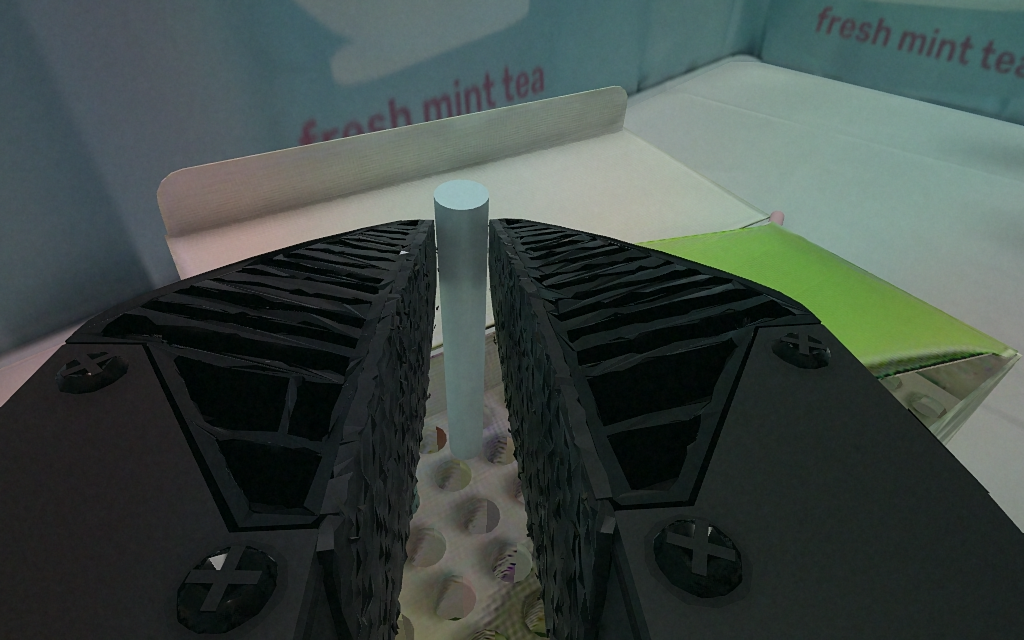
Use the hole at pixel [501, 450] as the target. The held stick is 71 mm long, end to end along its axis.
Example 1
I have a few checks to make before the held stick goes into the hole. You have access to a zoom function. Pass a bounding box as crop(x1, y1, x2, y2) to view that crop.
crop(340, 300, 520, 480)
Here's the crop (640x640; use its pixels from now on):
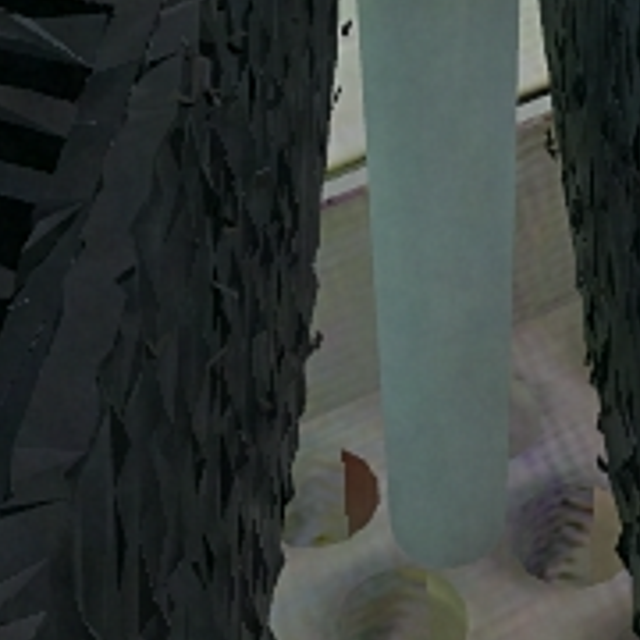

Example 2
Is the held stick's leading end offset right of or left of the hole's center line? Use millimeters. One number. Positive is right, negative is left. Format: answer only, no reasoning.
-9

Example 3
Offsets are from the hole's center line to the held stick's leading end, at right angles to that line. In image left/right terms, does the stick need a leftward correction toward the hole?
No

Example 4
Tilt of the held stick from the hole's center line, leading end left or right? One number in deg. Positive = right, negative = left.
0

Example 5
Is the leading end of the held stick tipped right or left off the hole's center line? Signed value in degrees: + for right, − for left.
0

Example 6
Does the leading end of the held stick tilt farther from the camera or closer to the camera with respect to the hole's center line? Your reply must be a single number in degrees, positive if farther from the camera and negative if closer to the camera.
5

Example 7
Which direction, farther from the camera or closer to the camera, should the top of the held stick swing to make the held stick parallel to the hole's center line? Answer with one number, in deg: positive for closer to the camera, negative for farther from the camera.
-5
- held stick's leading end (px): (448, 521)
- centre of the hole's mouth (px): (574, 535)
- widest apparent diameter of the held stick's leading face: 115 px
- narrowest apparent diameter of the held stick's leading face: 98 px
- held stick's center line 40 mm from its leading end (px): (440, 112)
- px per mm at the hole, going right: 14.4
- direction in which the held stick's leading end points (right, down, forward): [-0.05, 0.71, 0.70]
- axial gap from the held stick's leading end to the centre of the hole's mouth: 2 mm
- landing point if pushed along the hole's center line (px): (448, 543)
